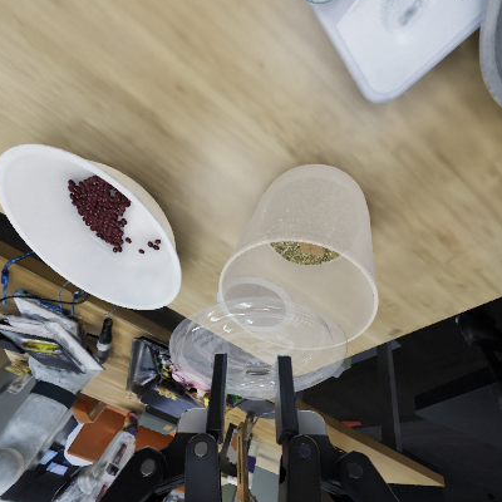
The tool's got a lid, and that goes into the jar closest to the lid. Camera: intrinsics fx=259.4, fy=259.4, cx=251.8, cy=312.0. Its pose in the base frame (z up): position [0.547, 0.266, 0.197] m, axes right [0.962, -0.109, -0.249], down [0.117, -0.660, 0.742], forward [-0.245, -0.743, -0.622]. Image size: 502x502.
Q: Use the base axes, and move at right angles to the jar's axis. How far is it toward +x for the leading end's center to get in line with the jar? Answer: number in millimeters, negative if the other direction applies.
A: +16.2

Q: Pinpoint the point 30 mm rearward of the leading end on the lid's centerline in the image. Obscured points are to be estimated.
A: (258, 392)

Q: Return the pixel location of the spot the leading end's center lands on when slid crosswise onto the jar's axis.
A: (286, 335)

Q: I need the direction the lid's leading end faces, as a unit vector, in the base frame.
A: [-0.24, 0.03, -0.97]

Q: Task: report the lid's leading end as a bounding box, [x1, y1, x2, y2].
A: [188, 293, 327, 371]

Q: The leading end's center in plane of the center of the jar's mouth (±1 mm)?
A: No

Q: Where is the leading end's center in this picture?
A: (257, 340)

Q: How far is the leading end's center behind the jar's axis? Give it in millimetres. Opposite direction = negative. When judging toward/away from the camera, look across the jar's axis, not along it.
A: +12.2

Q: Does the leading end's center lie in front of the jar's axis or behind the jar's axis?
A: Behind

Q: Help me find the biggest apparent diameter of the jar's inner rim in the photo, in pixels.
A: 154 px

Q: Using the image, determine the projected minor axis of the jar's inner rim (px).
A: 104 px

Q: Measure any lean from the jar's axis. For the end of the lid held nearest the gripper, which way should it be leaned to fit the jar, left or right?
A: left

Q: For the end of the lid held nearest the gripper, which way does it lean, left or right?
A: right

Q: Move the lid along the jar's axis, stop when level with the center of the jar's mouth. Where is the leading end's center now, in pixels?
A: (265, 313)

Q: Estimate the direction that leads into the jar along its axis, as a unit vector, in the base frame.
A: [0.00, 0.00, -1.00]

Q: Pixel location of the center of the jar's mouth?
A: (292, 305)

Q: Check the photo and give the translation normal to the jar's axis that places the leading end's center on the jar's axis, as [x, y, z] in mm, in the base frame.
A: [16.2, 9.2, 0.0]
